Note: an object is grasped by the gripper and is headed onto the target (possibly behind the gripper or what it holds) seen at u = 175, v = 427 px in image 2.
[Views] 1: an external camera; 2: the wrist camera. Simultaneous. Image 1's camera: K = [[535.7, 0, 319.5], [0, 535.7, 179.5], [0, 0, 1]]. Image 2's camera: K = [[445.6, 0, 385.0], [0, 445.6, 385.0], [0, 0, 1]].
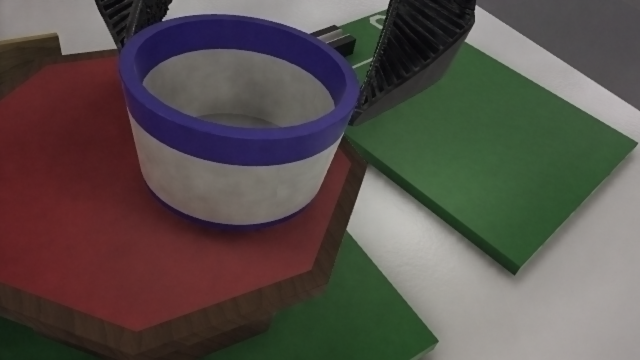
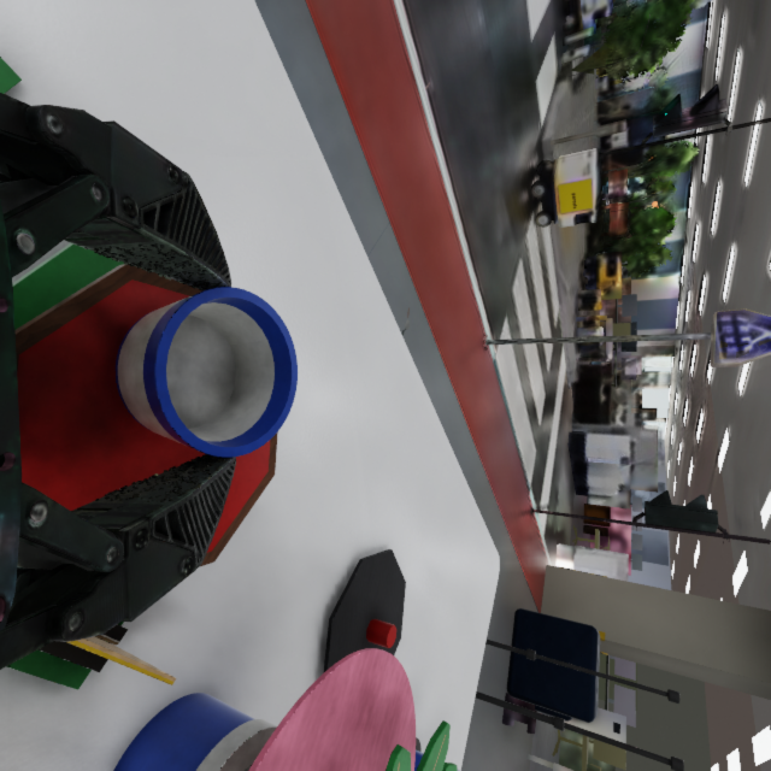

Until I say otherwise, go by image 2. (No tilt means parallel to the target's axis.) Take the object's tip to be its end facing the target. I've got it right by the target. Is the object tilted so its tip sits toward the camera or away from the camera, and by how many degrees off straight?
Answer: Tip away from the camera, 4°
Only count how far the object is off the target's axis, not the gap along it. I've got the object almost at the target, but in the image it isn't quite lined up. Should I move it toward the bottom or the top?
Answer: bottom
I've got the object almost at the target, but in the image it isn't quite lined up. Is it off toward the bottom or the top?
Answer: top
